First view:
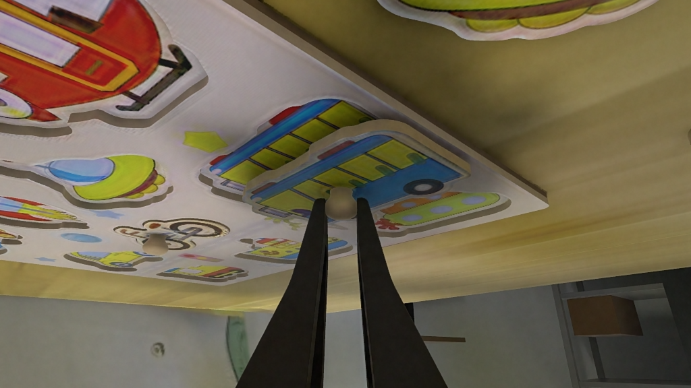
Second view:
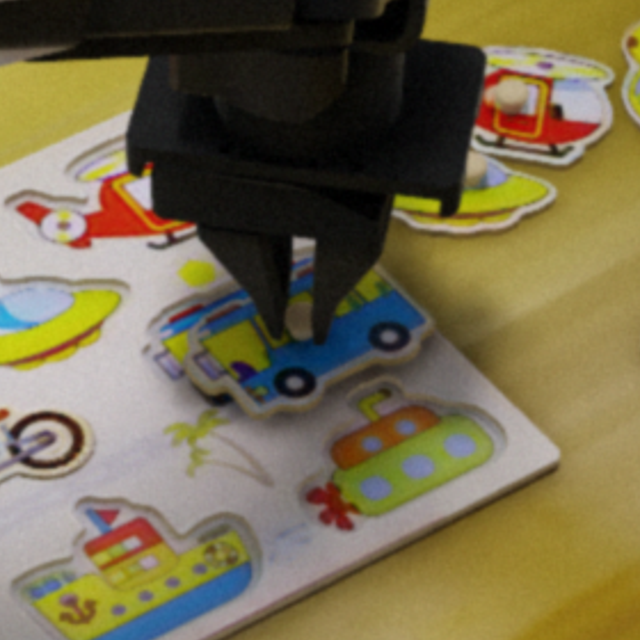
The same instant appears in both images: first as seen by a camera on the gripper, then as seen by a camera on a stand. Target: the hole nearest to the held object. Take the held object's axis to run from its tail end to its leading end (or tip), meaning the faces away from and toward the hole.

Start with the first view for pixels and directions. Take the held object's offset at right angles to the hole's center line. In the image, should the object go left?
Yes
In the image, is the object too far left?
No
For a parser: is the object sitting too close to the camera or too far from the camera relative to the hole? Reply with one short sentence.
It is too far from the camera.
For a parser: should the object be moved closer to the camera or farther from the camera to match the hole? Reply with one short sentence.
It should be moved closer to the camera.
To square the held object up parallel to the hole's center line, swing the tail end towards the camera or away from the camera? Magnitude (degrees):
0°
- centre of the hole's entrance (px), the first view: [301, 171]
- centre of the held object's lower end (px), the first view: [342, 184]
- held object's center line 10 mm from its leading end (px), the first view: [342, 210]
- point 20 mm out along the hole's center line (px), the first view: [299, 227]
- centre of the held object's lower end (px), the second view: [302, 341]
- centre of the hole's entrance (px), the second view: [263, 328]
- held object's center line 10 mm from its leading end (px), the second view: [303, 320]
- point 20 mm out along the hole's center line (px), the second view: [263, 286]
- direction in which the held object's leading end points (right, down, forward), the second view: [0.05, 0.70, 0.71]
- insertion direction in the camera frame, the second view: [0.05, 0.70, 0.72]
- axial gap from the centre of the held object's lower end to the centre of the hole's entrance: 2 mm
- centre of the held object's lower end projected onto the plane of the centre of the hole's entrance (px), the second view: [302, 346]
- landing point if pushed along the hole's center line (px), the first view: [342, 178]
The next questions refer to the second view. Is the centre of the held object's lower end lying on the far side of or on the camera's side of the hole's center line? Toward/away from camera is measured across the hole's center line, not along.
camera's side
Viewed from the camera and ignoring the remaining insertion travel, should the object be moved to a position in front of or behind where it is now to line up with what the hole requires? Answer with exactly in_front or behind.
behind
